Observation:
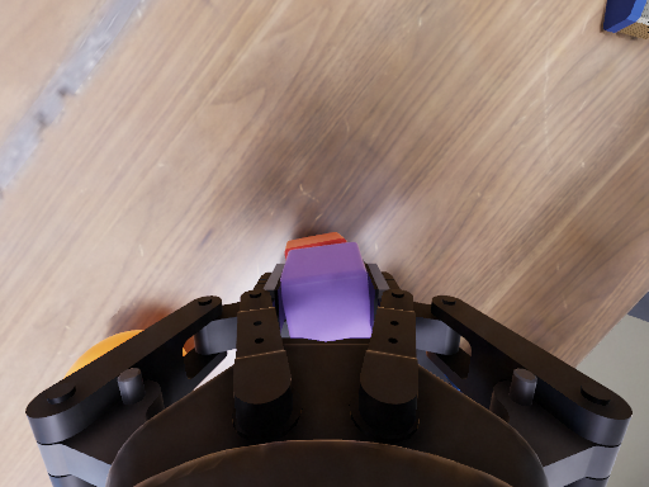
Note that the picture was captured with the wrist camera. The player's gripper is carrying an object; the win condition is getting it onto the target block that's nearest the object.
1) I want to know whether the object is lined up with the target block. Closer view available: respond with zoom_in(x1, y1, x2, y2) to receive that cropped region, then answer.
zoom_in(250, 190, 410, 350)
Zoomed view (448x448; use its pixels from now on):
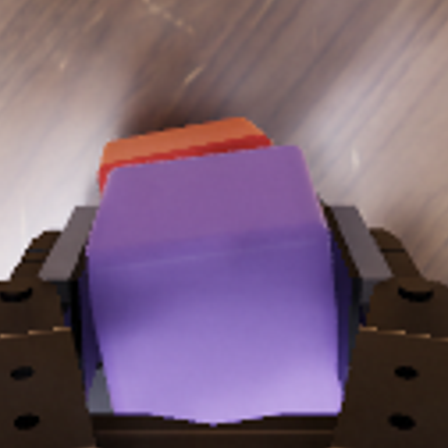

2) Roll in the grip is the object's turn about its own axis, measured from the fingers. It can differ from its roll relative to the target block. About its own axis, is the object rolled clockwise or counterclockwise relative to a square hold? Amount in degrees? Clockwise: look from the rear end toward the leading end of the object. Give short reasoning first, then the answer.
Across its leading end, its midline runs from [125, 250] to [309, 227]
Square in the fingers, that would run from [124, 239] to [310, 238]
So it's rolled about 8° counterclockwise
Final answer: 8° counterclockwise

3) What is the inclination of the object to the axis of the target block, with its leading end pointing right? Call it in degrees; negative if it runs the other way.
9

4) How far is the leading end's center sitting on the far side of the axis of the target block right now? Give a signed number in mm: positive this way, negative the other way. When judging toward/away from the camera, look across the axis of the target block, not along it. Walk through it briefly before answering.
Leading end at [217, 239], target block at [199, 235]
Gap along the axis ≈ 11.2 mm
Pushed straight on, it lands at [212, 226]
Its miss has a component of 4.0 px closer to the camera
Scale that way ≈ 4.16 px/mm
Offset = 4.0 / 4.16 = 1.0 mm
Final answer: -1.0

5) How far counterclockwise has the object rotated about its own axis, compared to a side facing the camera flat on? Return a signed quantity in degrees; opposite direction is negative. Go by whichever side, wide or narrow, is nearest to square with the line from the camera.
7

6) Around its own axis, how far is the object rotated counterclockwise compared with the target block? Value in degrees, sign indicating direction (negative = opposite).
-2

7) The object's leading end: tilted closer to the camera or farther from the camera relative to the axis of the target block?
closer

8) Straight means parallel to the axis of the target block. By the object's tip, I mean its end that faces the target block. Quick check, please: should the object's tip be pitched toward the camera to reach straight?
No
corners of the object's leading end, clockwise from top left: [108, 165], [300, 140], [318, 307], [141, 329]
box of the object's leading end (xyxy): [108, 140, 318, 329]
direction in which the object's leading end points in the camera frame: [0.00, -0.35, 0.94]
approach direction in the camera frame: [-0.09, -0.15, 0.99]
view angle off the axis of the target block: 15°
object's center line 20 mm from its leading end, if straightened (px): [227, 265]
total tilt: 13°
